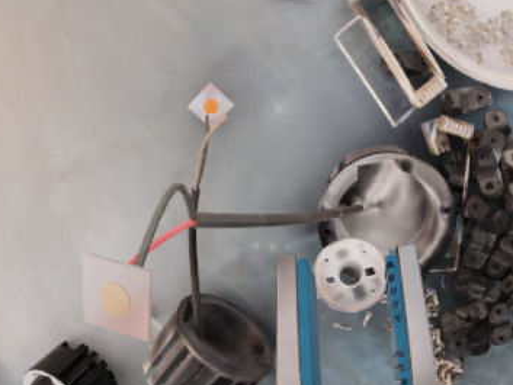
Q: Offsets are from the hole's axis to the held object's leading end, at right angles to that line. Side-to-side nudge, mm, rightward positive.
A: 15.5 mm
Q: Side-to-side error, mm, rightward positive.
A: -15.5 mm
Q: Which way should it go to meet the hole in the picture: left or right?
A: Right
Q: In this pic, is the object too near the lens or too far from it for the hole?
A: Too far
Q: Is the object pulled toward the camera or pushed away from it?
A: pushed
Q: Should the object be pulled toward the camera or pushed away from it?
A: pulled
